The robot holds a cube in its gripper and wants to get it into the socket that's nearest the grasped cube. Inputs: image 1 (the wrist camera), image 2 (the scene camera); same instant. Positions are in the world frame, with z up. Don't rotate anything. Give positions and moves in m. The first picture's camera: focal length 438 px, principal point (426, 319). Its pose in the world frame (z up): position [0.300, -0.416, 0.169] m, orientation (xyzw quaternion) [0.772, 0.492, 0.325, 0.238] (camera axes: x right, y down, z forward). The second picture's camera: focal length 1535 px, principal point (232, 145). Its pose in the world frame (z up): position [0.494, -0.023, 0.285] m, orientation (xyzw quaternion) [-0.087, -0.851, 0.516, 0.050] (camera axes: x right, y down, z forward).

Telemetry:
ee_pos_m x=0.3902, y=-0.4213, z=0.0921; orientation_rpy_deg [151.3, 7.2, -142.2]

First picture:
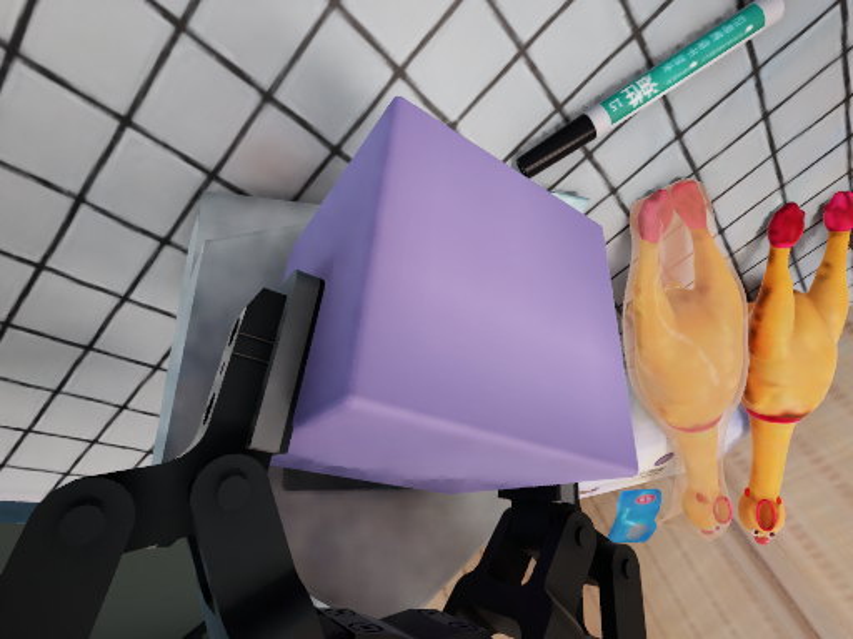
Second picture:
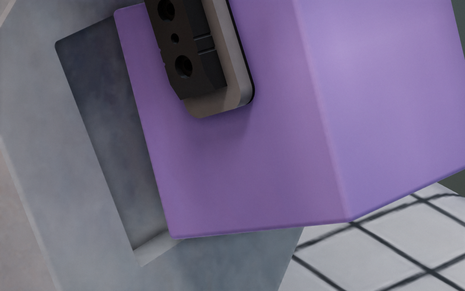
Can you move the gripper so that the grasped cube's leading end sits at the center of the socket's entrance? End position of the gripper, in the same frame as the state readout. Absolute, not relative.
x=0.4041, y=-0.4191, z=0.0902
